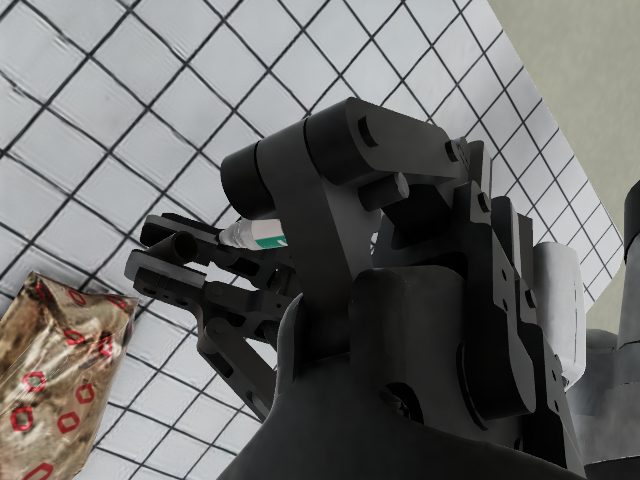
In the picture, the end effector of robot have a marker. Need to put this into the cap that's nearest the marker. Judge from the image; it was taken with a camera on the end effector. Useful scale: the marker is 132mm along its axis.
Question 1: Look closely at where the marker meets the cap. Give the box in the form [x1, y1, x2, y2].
[150, 180, 270, 300]
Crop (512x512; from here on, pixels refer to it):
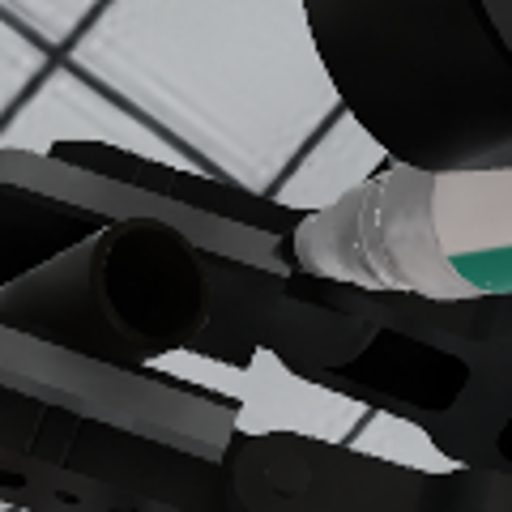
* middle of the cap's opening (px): (153, 282)
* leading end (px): (275, 253)
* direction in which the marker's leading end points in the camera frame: [-0.71, 0.11, 0.70]
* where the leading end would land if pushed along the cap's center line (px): (179, 297)

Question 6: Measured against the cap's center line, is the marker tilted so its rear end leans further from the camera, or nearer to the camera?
nearer

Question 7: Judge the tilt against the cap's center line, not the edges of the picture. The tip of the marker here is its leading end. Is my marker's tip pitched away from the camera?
Yes.

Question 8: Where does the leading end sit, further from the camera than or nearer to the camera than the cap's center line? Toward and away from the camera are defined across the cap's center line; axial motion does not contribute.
further

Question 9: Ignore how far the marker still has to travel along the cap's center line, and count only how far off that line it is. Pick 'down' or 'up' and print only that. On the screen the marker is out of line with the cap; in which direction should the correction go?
up

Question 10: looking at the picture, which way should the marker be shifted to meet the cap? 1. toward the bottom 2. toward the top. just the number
2

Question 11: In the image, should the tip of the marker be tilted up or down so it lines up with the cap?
down

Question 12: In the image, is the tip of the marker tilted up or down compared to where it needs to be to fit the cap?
up
